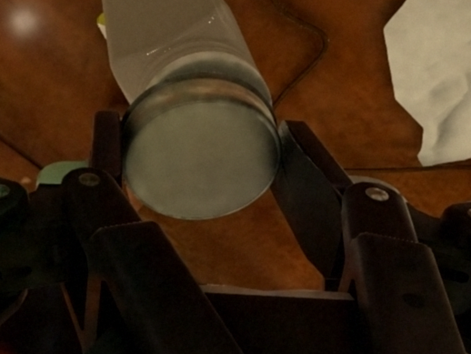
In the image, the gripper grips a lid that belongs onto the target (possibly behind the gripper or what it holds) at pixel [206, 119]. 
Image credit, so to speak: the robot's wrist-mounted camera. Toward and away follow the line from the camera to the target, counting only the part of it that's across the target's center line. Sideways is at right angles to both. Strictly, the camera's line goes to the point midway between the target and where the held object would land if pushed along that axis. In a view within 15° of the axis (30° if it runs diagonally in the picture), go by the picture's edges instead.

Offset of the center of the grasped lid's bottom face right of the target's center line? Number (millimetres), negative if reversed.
-5
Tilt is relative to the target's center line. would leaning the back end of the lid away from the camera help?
no
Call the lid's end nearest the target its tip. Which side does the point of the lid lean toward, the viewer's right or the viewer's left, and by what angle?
The viewer's right, 6.3°
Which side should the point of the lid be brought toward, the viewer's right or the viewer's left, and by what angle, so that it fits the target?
The viewer's left, 6.3°
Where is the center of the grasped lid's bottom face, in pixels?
[196, 138]
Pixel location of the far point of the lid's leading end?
[219, 192]
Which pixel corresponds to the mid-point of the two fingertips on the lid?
[192, 142]
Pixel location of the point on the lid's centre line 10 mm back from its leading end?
[200, 161]
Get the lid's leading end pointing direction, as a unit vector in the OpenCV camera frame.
[0.02, -0.59, 0.81]
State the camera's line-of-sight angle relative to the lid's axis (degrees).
38.8
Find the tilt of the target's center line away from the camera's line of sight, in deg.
31.8
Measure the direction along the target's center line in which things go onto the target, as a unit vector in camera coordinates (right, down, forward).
[-0.04, -0.48, 0.88]
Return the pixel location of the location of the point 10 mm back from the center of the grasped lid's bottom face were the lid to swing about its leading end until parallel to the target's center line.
[203, 157]
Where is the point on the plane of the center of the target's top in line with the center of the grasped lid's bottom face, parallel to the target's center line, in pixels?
[190, 124]
